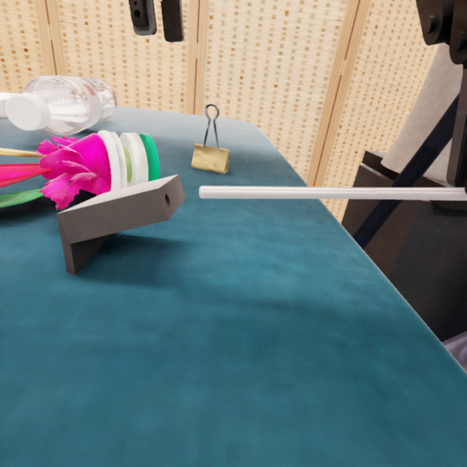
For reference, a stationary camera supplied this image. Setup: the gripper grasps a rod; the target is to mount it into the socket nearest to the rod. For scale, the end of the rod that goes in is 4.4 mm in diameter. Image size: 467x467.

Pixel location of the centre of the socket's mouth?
(167, 201)

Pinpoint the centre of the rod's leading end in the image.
(199, 192)

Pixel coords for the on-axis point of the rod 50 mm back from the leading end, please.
(346, 193)

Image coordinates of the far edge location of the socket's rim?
(169, 200)

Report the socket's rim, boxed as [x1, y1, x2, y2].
[165, 194, 170, 208]

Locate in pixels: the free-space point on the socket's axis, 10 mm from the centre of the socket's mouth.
(193, 194)

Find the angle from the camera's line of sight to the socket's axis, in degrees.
75°

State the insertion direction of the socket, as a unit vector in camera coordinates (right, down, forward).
[-0.97, 0.23, 0.08]

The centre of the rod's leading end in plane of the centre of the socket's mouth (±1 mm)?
no

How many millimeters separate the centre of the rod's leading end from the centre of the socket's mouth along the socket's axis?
13.7 mm

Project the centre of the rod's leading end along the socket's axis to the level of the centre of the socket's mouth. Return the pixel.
(162, 201)

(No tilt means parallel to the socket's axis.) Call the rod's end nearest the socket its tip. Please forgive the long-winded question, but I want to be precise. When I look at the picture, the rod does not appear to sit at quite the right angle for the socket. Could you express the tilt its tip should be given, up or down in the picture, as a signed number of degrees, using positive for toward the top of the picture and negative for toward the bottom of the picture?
-14°

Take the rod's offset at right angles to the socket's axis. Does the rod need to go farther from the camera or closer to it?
Farther from the camera, by 7.0 mm.

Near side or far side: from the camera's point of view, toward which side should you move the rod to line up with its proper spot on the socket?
Far side

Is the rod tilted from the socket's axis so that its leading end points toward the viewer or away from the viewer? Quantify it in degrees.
away, 3°

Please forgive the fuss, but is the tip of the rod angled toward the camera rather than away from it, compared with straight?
No
